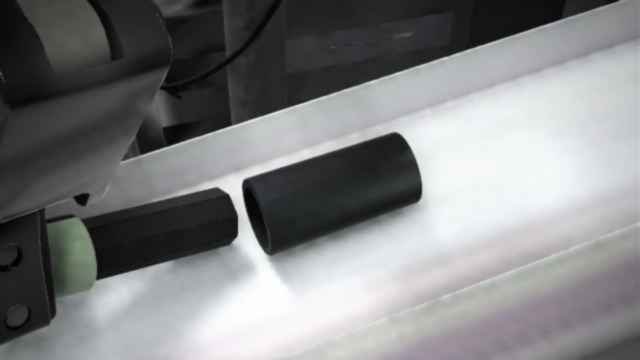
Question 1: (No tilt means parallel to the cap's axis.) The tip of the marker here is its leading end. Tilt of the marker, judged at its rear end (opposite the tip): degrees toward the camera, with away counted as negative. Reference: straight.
19°

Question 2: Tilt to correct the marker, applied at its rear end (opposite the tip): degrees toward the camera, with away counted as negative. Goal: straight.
-19°

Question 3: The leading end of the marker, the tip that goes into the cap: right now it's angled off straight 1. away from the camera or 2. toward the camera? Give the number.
1

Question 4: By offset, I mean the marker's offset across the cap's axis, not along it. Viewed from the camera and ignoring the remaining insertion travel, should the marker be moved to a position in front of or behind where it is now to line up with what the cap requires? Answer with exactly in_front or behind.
in_front

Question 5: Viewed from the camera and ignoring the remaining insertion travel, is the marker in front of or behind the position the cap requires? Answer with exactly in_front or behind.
behind

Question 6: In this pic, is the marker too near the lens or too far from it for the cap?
Too far

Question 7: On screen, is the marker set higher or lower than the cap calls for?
higher

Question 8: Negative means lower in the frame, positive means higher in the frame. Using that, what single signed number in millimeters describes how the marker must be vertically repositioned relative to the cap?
-2.9 mm

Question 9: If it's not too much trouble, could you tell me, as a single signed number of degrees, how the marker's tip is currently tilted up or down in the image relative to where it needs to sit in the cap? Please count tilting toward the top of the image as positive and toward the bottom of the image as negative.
-4°

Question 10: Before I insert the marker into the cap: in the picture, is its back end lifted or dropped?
Lifted

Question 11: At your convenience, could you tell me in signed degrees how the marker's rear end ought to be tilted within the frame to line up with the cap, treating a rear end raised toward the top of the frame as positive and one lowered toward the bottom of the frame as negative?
-4°
